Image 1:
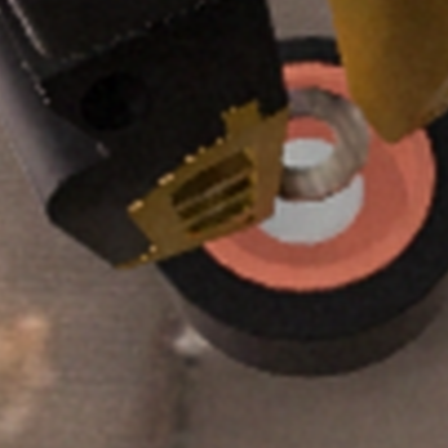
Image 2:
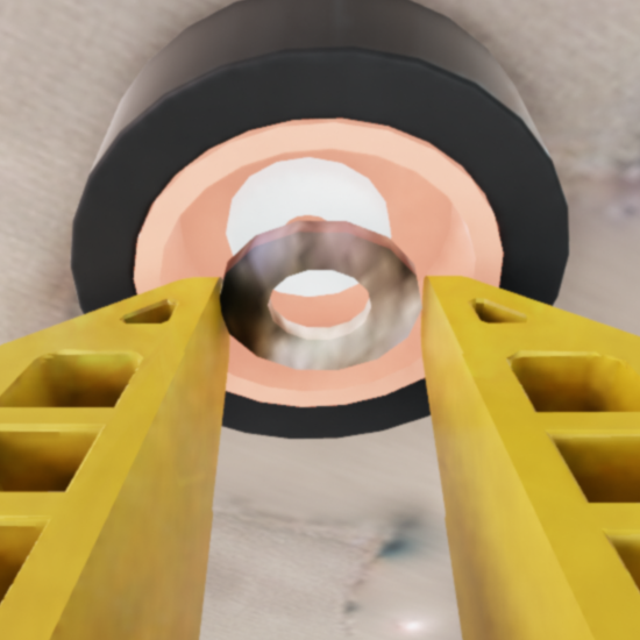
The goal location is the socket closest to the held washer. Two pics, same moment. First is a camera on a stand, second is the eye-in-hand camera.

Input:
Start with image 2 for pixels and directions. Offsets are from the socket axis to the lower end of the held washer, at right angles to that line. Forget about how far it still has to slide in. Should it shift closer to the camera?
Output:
No

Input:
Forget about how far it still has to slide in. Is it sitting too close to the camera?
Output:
Yes

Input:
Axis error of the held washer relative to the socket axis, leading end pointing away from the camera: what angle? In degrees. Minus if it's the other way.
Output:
-1

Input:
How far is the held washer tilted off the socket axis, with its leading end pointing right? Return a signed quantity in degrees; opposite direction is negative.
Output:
1
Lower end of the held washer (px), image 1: (304, 145)
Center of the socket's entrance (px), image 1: (307, 163)
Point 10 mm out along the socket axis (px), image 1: (303, 133)
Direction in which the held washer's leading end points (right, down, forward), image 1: [-0.03, 0.57, 0.82]
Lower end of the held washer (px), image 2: (319, 294)
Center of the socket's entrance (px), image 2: (314, 284)
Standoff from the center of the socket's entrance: 3.6 mm
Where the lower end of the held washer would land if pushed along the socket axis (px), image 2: (318, 274)
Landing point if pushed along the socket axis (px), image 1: (305, 156)
